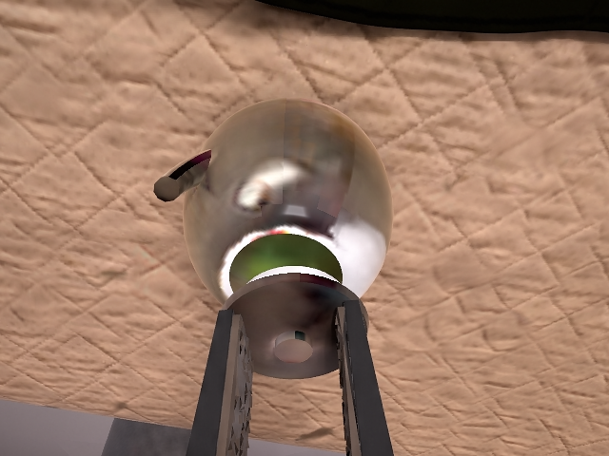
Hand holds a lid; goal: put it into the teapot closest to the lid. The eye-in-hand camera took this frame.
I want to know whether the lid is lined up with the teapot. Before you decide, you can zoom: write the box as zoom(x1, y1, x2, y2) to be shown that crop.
zoom(180, 150, 390, 360)
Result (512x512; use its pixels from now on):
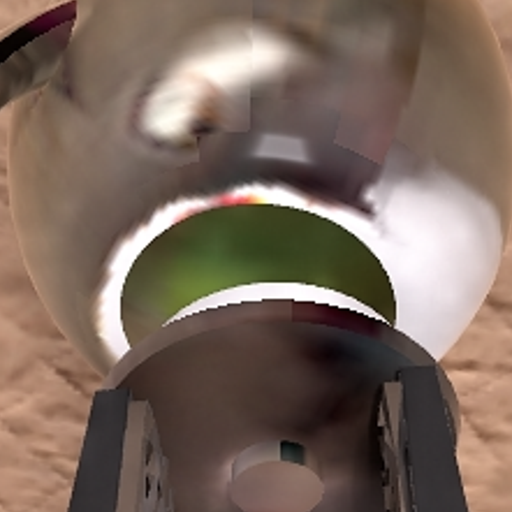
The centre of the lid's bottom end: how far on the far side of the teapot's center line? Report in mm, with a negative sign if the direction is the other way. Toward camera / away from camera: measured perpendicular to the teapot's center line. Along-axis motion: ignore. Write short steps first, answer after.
Leading end at (276, 383), teapot at (258, 315)
Gap along the axis ≈ 17.4 mm
Pushed straight in, it lands at (278, 297)
Its miss has a component of 18.4 px closer to the camera
Scale that way ≈ 5.41 px/mm
Offset = 18.4 / 5.41 = 3.4 mm
Final answer: -3.4
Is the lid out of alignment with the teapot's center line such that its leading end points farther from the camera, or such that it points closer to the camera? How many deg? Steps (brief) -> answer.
If it were straight, the lid would be seen about 43° from end-on
It's seen about 47° from end-on
Its tail end leans 47 - 43 = 4° farther from the camera, so its leading end points closer to the camera
Final answer: 4° closer
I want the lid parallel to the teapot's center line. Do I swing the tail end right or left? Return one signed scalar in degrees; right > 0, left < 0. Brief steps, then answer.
Leading end at (276, 383)
10 mm back along its center line: (277, 442)
If it were straight, that would be at (275, 439)
The difference has a component of 1.6 px right
At about 8.08 px/mm, that's 1.6 / 8.08 = 0.2 mm
Its tail end leans asin(0.2 / 10) = 1° that way, so its leading end points left
Final answer: -1
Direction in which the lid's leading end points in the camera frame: [-0.02, -0.61, 0.79]
